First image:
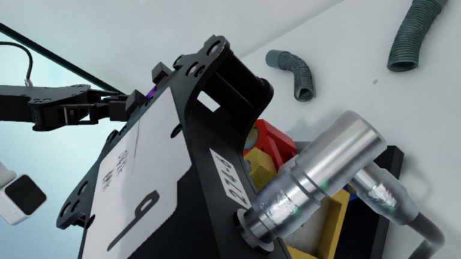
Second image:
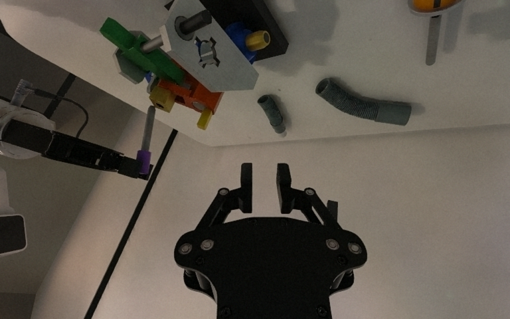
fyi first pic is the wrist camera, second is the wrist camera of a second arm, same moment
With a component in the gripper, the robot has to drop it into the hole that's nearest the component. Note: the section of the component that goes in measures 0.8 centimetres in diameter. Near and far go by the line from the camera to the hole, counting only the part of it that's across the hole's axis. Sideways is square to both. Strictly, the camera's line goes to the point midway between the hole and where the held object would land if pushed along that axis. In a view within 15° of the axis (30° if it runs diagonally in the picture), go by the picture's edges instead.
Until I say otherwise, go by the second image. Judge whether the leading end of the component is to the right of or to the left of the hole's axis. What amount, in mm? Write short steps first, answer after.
Leading end at (152, 106), hole at (159, 105)
Gap along the axis ≈ 2.1 mm
Pushed straight in, it lands at (153, 104)
Its miss has a component of 6.0 px to the left
Scale that way ≈ 1.0 px/mm
Offset = 6.0 / 1.0 = 6.0 mm
Answer: Left, 6.0 mm

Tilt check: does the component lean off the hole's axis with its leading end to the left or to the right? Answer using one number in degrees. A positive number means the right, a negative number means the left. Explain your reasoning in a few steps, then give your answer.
Leading end at (152, 106)
50 mm back along its center line: (145, 149)
If it were straight, that would be at (131, 146)
The difference has a component of 13.2 px to the right
At about 1.04 px/mm, that's 13.2 / 1.04 = 12.7 mm
Its rear end leans asin(12.7 / 50) = 15° that way, so its leading end points to the left
Answer: -15

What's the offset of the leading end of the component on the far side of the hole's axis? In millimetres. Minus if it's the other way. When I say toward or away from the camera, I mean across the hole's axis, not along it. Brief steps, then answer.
The second image: leading end at (152, 106), hole at (159, 105)
The first image: leading end at (249, 171), hole at (245, 167)
Let g be the gap along the axis, d the offset away from the second image's camera, and s the offset to the right in the second image
s ≈ -6.0 mm
In the second image it looks 4.1 mm out along the axis: 0.95 g + 0.31 d = 4.1
In the first image it looks -3.5 mm out along the axis: 0.82 g - 0.47 d + 0.33 s = -3.5
Solving: g = 2.1 mm, d = 6.9 mm
Answer: 6.9

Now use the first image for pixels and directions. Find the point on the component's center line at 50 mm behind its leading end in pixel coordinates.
(188, 119)

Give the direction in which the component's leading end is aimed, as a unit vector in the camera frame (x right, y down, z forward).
[0.71, 0.64, 0.29]

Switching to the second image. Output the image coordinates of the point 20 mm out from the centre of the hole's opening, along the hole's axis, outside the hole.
(151, 121)

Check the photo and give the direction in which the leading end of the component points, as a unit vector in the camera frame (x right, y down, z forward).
[0.08, -0.98, 0.18]

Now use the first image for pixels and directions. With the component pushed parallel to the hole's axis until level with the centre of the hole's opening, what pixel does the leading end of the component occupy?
(251, 172)

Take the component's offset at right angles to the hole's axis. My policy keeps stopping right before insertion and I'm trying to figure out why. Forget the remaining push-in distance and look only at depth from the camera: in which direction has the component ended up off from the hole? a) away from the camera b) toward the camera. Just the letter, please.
b

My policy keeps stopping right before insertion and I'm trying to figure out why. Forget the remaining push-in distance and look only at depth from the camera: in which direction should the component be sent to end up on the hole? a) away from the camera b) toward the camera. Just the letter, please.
a
